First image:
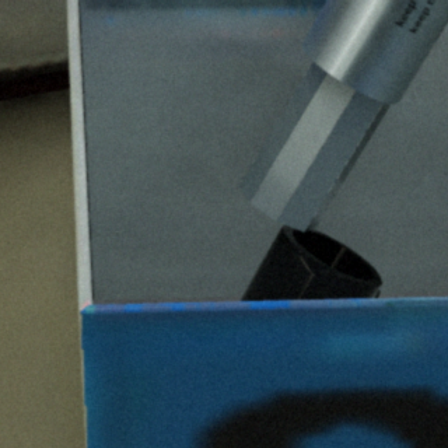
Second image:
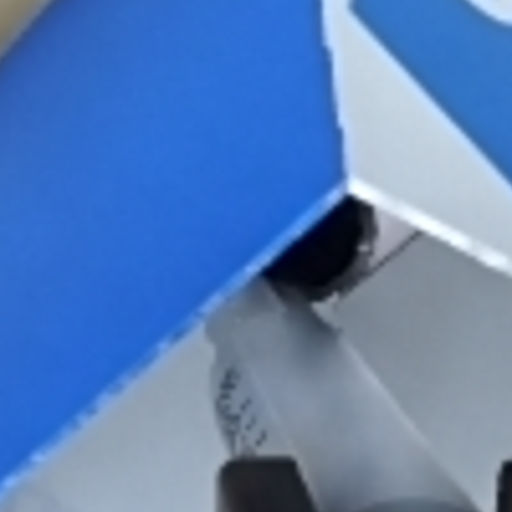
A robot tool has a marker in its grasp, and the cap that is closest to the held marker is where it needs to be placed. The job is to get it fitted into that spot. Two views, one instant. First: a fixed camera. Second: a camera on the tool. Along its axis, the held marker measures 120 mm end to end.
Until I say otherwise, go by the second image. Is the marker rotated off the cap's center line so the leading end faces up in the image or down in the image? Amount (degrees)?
up, 1.4 deg
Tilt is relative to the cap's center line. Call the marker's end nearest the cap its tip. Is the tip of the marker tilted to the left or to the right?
The tip is tilted to the left.
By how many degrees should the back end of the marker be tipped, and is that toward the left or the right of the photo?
2.3°, toward the left.
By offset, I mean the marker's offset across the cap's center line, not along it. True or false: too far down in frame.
True
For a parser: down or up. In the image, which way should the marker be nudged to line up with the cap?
up
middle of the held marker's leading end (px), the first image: (277, 207)
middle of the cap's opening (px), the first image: (332, 254)
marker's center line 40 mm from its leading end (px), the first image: (385, 26)
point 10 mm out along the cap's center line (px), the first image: (358, 210)
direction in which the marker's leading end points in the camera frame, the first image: [-0.51, 0.80, 0.31]
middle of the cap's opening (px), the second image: (304, 231)
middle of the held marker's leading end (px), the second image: (258, 328)
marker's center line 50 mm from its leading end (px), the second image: (309, 414)
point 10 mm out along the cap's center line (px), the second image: (311, 241)
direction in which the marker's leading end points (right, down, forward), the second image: [-0.02, -0.20, 0.98]
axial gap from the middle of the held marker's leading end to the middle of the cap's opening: 5 mm
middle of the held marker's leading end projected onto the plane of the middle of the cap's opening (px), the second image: (256, 322)
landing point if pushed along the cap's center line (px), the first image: (265, 227)
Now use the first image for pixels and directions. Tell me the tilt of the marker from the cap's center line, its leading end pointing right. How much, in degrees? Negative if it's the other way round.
-1.1
